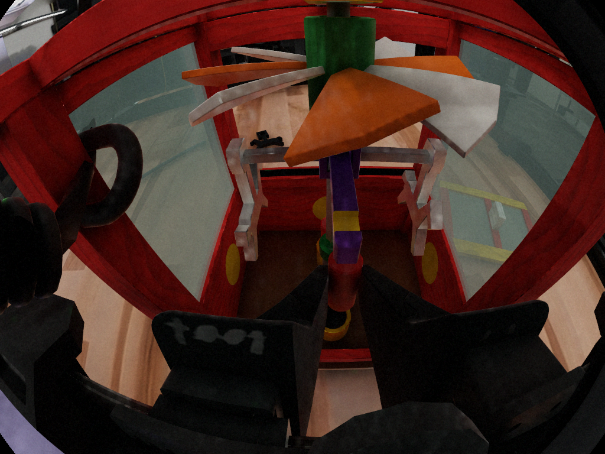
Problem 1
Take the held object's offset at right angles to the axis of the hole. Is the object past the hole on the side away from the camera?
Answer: Yes
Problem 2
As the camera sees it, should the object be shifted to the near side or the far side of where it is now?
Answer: the near side
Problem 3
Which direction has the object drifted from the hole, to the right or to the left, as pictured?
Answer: It has drifted to the right.
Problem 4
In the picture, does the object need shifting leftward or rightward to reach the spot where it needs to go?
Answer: It needs shifting leftward.
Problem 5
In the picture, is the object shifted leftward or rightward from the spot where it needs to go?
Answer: It's shifted rightward.
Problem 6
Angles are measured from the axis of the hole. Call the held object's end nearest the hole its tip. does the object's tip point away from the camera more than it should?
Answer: no
